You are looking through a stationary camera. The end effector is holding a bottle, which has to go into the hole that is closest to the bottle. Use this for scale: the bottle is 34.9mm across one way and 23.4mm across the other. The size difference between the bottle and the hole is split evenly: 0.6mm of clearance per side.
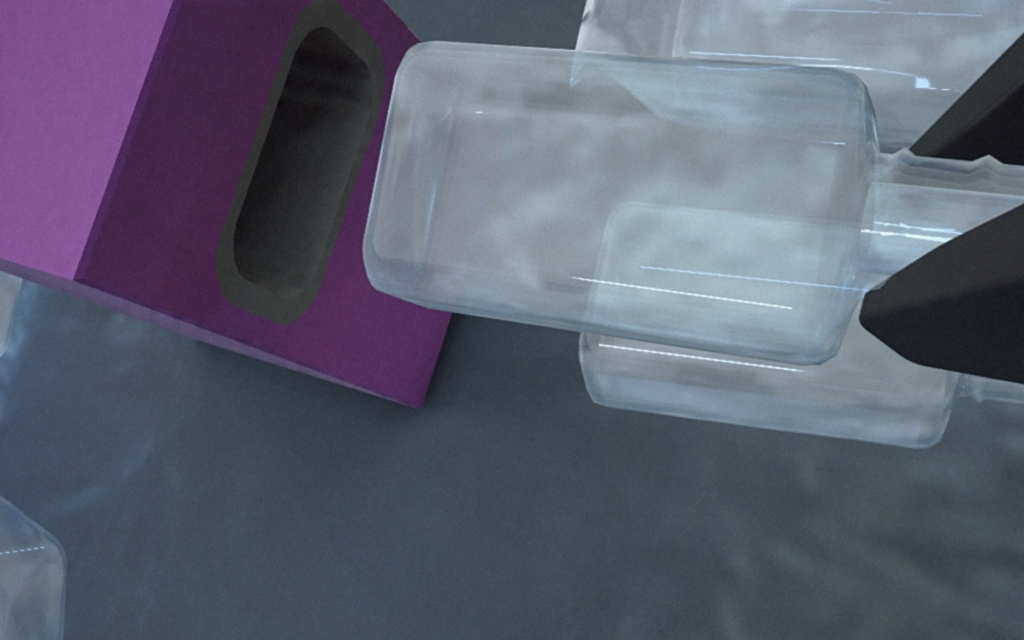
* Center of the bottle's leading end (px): (409, 175)
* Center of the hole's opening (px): (307, 166)
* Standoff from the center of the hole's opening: 13 mm
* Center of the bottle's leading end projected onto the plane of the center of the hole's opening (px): (325, 154)
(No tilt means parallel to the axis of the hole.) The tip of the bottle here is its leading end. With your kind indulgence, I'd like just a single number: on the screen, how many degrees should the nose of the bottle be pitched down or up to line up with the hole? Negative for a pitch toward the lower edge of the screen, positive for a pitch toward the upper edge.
+6°
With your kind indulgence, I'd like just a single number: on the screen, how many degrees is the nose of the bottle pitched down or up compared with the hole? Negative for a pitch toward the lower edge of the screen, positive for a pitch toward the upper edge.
-6°
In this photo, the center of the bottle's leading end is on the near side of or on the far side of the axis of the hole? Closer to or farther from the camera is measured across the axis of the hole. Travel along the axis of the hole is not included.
Far side
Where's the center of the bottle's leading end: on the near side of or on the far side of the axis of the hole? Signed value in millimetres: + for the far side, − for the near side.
4
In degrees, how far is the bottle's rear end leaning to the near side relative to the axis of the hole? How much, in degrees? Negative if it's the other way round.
2
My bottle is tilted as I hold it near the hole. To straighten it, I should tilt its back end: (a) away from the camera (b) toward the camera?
a
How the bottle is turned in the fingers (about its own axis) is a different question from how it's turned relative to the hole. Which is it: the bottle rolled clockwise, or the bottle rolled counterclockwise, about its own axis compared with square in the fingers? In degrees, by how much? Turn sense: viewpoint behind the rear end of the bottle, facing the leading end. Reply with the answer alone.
Counterclockwise, 27°
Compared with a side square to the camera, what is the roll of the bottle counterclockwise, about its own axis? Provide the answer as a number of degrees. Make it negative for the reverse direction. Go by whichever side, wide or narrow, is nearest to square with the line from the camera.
-11
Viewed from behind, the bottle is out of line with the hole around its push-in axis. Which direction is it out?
Counterclockwise
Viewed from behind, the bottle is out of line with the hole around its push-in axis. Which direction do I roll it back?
Clockwise
